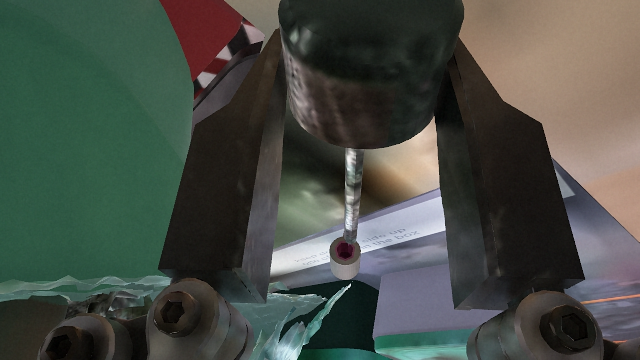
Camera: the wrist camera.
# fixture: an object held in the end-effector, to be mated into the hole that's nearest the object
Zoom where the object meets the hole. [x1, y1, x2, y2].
[290, 180, 390, 280]
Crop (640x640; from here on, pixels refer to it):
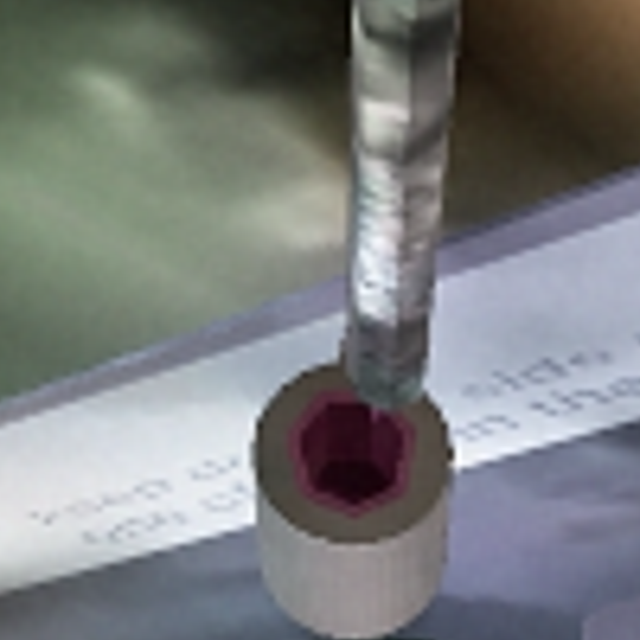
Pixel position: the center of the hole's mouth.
[352, 450]
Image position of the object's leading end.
[386, 375]
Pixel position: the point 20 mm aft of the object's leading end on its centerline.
[393, 253]
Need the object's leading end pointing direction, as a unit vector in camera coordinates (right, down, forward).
[0.04, 0.56, 0.83]
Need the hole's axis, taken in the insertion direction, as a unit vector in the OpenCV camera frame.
[0.05, 0.55, 0.83]
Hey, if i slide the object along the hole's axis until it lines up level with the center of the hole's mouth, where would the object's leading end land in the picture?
[385, 432]
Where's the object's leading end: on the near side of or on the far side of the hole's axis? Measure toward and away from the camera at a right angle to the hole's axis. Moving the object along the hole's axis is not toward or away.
far side
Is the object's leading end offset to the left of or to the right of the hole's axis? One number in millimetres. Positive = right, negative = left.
2.7
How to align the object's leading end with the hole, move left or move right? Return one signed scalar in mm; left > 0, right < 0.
2.7
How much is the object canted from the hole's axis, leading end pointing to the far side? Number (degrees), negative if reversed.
-0.7
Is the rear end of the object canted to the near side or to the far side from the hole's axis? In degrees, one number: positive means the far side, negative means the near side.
0.7
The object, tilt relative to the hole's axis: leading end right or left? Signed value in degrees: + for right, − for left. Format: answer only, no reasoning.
-0.7
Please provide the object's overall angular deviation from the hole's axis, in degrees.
1.0
